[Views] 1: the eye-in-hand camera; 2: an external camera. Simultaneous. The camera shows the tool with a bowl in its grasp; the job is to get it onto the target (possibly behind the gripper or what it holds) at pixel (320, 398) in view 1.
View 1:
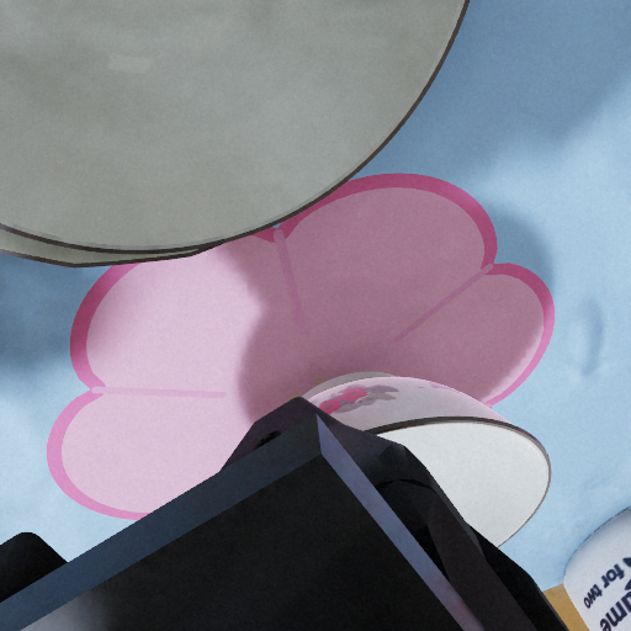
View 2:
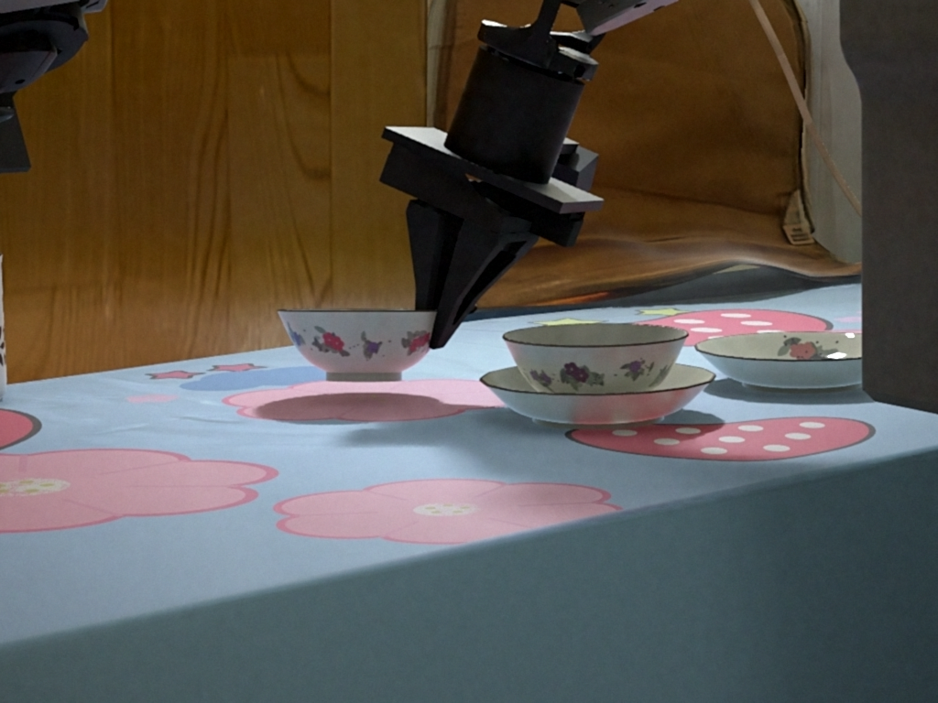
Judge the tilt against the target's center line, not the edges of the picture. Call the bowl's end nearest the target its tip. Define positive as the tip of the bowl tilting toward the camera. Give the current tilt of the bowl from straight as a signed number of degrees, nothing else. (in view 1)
2.4
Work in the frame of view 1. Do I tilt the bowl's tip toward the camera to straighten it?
No.
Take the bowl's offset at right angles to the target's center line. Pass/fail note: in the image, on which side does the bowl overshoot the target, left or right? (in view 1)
Right
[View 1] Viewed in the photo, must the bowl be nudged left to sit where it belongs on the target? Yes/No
Yes
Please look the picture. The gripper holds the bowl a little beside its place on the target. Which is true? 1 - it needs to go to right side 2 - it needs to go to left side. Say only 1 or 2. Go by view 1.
2
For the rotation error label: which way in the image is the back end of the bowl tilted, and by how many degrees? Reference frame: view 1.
Left, 5.7°
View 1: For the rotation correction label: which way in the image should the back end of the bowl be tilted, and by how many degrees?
Right, 5.7°
